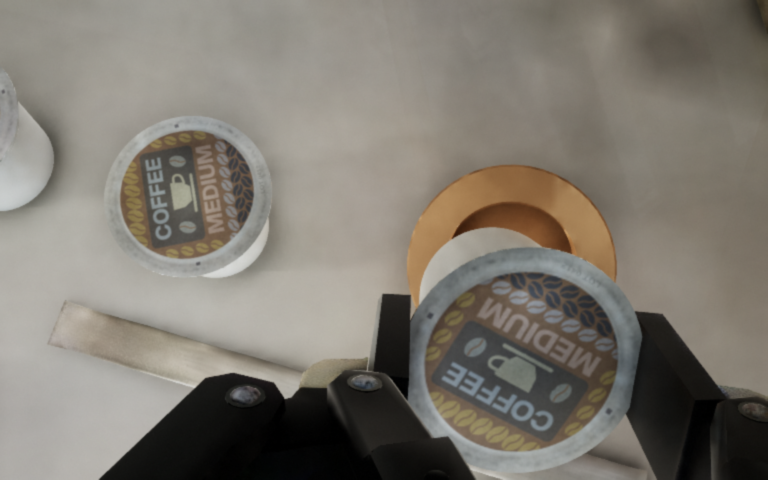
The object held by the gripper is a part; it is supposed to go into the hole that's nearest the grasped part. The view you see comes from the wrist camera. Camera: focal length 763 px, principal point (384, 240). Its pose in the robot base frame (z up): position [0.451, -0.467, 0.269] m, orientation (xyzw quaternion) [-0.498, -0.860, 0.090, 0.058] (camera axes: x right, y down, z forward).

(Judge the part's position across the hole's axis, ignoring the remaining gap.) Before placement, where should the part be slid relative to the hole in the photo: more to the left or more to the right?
It should be slid more to the right.

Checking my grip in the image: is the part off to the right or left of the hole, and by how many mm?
Left, 5.6 mm

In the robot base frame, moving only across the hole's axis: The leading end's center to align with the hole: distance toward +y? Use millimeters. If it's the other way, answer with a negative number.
3.7

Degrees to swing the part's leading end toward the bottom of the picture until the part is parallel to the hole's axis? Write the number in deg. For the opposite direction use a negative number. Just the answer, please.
10

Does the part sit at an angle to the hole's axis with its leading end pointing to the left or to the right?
left

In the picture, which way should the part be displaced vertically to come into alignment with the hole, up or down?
Up

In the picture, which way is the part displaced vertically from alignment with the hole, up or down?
Down

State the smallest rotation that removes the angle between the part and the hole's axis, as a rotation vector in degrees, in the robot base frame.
[13, -4, -5]

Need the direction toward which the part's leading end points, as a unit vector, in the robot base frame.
[-0.39, -0.24, -0.89]

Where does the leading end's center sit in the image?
(488, 293)

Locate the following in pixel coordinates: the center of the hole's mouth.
(509, 268)

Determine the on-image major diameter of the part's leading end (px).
139 px

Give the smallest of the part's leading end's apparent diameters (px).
130 px

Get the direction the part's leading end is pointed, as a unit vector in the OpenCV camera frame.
[-0.02, -0.26, 0.97]

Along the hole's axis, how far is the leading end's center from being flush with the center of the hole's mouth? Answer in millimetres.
Unclear from nearly end-on: roughly 23 to 48 mm. A side view would help.

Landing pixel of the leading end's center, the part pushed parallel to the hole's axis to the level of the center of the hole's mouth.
(491, 276)

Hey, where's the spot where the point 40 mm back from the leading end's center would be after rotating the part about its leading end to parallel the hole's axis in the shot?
(484, 322)
